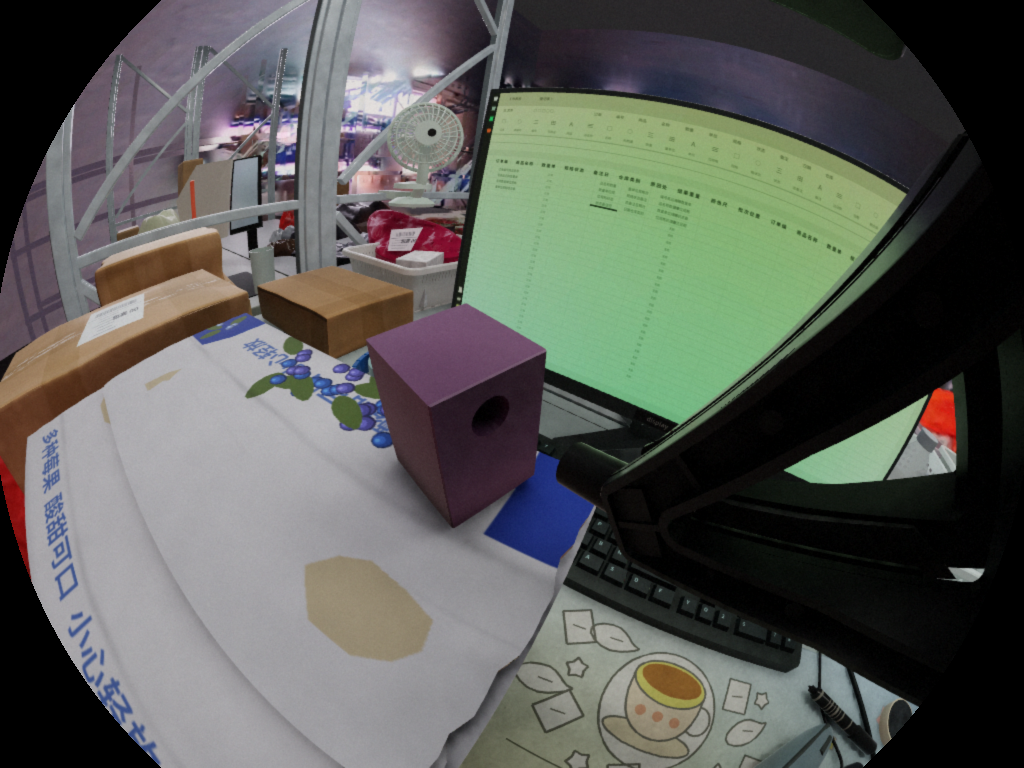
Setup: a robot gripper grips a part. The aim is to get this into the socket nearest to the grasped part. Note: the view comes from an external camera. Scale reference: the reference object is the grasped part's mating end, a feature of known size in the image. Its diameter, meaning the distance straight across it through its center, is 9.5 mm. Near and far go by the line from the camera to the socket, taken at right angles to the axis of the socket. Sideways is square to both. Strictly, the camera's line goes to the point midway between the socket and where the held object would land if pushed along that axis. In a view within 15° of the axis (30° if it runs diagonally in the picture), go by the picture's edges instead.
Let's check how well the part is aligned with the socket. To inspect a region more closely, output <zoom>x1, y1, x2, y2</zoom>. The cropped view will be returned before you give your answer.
<zoom>410, 300, 650, 540</zoom>
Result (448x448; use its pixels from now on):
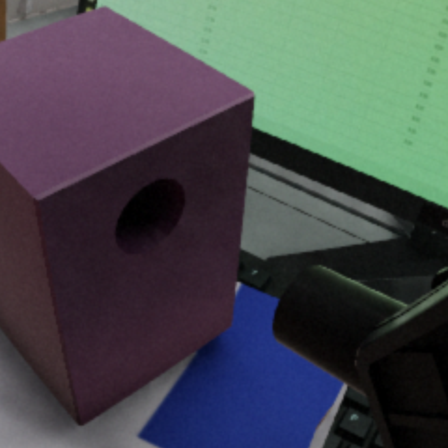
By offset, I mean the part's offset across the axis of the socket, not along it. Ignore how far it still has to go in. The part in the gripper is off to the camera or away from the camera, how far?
To the camera, 3.0 mm.
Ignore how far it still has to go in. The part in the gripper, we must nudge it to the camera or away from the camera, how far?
Away from the camera, 3.0 mm.
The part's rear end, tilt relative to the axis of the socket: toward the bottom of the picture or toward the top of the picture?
Up
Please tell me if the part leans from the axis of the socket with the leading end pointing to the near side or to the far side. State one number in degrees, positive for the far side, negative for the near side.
9
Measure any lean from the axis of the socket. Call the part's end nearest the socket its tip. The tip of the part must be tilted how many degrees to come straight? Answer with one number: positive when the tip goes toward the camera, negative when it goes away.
+9°
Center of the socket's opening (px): (151,217)
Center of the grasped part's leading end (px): (301,305)
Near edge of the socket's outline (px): (129,200)
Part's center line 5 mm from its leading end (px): (340,326)
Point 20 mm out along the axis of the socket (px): (266,314)
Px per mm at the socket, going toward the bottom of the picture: 8.1
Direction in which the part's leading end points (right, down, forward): [-0.67, -0.29, 0.68]
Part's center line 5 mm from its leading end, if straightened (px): (338,334)
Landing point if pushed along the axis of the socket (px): (156,189)
